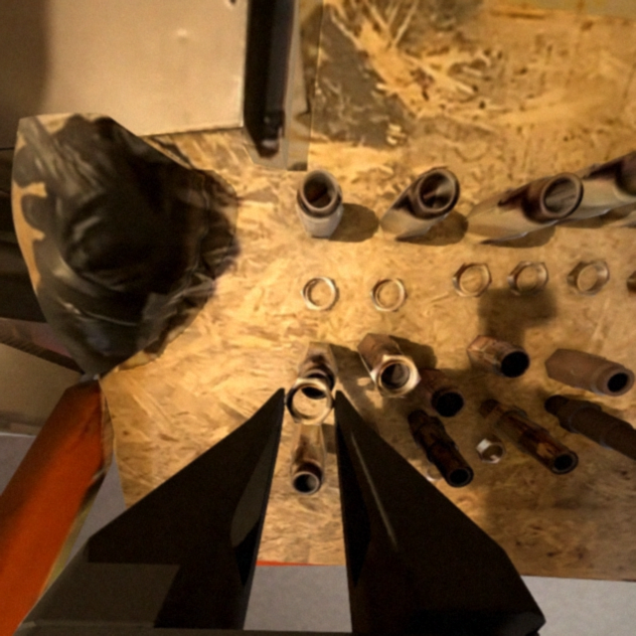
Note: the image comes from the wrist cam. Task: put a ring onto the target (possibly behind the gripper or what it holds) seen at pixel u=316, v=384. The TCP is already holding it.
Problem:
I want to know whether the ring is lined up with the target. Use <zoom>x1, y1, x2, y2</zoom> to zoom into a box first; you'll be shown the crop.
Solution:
<zoom>260, 340, 360, 440</zoom>
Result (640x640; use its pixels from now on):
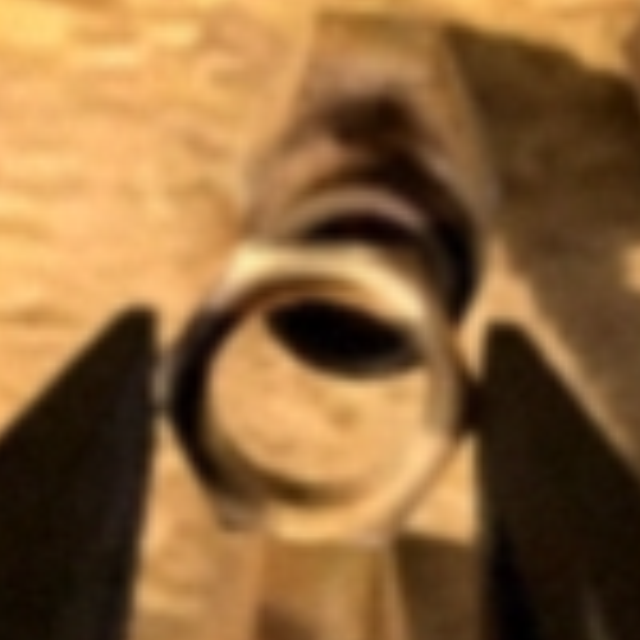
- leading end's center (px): (319, 380)
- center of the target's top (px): (363, 281)
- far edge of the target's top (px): (357, 382)
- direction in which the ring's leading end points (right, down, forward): [-0.01, -0.09, 1.00]
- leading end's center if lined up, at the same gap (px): (362, 334)
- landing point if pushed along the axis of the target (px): (323, 324)
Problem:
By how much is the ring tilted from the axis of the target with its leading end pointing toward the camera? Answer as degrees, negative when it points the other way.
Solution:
-5
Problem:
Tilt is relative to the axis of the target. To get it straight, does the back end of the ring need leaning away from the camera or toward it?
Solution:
Away from the camera
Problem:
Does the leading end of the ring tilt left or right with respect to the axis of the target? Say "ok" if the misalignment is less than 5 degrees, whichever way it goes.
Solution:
ok
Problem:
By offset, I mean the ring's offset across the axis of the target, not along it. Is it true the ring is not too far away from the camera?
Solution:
No
